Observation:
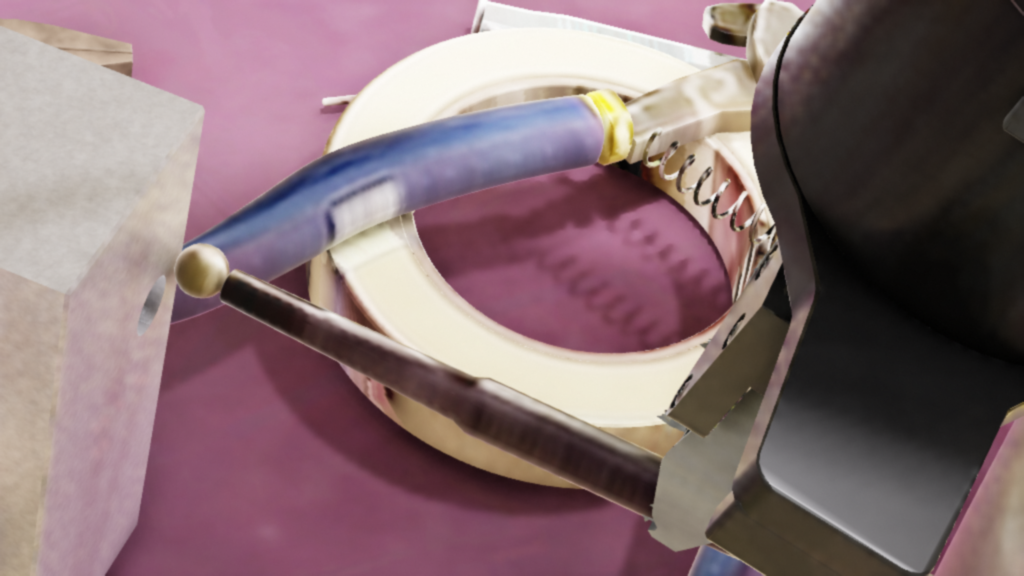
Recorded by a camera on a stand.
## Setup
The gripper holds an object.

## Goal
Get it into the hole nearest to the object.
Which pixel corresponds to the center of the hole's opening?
[151, 305]
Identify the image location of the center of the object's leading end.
[177, 259]
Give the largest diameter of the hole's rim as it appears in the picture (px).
65 px
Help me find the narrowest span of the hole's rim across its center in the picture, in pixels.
15 px
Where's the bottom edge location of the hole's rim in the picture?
[139, 336]
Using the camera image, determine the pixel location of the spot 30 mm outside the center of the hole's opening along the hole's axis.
[311, 370]
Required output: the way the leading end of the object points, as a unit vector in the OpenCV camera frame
[-0.90, -0.42, 0.13]
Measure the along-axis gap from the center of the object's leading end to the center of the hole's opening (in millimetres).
0.1 mm
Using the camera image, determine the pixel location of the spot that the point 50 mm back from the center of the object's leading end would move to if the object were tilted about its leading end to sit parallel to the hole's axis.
[442, 366]
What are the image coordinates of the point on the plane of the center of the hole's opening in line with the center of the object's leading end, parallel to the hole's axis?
[177, 259]
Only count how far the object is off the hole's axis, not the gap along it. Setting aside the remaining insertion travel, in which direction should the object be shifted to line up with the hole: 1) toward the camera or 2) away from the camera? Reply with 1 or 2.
1
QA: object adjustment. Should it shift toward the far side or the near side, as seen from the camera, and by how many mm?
Near side, 4.5 mm
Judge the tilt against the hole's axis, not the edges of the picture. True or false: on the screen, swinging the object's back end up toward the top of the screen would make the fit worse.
False
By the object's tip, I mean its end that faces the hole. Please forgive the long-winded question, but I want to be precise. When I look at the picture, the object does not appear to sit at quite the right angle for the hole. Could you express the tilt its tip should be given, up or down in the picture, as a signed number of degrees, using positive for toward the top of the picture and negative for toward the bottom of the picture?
-3°
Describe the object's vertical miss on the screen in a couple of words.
Too far up
